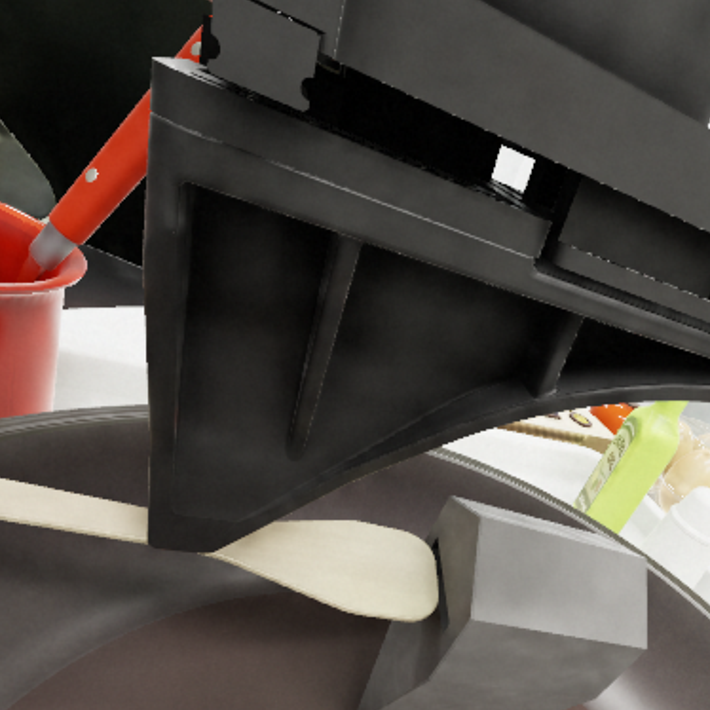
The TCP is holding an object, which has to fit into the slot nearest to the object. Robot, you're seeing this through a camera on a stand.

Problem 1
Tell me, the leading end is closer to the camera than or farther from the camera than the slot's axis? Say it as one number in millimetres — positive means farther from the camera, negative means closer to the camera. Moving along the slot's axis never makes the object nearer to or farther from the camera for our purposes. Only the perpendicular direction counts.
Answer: 0.6
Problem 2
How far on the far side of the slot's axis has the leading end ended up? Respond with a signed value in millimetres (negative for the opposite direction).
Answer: 0.6
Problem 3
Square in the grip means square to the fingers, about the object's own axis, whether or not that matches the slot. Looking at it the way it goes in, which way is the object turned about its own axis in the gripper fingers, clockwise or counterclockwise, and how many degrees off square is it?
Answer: 12° clockwise
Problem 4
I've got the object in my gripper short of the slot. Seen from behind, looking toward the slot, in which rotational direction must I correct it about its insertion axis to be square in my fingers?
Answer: Counter-clockwise
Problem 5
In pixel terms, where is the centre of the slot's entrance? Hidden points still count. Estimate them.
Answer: (439, 582)
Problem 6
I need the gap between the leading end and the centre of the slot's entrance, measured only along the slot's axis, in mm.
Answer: 0.9 mm
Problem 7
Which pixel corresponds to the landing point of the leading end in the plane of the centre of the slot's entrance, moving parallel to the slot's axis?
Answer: (439, 580)
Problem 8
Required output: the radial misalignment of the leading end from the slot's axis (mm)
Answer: 0.8 mm
